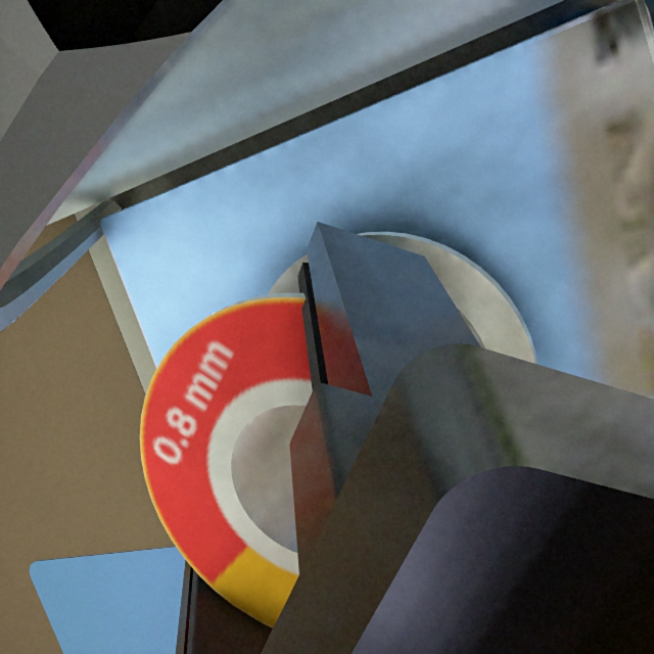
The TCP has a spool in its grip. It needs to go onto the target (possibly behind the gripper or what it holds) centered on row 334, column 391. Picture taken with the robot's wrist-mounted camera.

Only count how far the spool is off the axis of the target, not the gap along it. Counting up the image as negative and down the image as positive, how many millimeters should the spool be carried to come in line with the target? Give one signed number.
-6.2 mm

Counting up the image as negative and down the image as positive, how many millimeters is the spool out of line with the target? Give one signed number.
+6.2 mm

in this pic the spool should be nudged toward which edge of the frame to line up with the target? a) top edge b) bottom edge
a

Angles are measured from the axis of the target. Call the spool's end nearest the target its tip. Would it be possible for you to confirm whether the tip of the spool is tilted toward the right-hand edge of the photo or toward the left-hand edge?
It is tilted toward the left-hand edge.

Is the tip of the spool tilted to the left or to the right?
The tip is tilted to the left.

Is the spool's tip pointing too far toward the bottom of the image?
No

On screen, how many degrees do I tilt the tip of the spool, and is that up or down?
2°, down

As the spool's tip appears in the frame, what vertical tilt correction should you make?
Tip tilted down

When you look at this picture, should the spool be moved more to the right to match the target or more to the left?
left

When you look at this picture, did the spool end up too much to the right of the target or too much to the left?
right

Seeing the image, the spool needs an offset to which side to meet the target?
The left
